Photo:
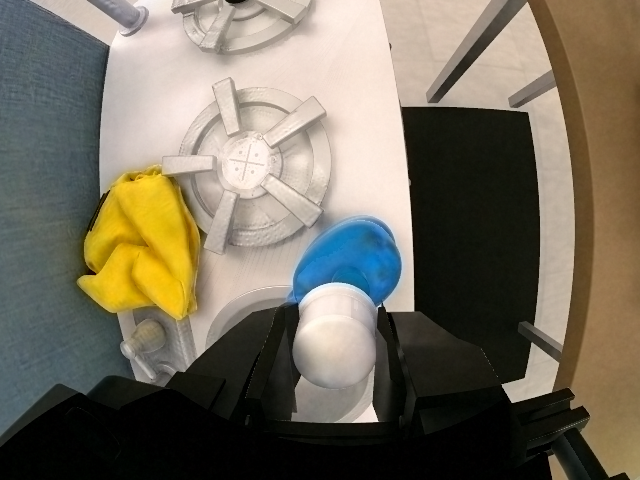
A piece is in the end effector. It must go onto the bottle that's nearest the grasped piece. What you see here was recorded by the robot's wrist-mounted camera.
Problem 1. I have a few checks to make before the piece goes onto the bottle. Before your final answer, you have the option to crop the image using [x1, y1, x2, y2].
[290, 230, 450, 390]
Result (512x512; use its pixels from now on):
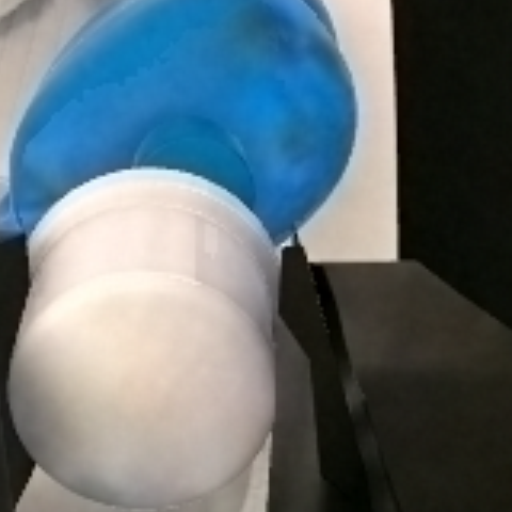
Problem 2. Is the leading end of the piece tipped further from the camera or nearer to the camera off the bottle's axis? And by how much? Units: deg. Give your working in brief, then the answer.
If it were straight, the piece would be seen about 22° from end-on
It's seen about 20° from end-on
Its back end leans 22 - 20 = 2° nearer to the camera, so its leading end points further from the camera
Answer: 2° further
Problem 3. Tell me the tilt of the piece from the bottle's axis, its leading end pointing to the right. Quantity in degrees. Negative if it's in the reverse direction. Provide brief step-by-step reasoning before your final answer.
Leading end at (149, 295)
20 mm back along its center line: (143, 383)
If it were straight, that would be at (143, 391)
The difference has a component of 0.8 px to the right
At about 13.21 px/mm, that's 0.8 / 13.21 = 0.1 mm
Its back end leans asin(0.1 / 20) = 0° that way
Answer: 0
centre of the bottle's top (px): (192, 197)
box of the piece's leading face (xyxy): [18, 167, 281, 411]
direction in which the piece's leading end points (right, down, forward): [0.08, -0.06, 0.99]
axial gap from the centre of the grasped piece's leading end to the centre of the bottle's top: 25.6 mm
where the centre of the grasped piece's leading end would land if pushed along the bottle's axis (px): (154, 217)
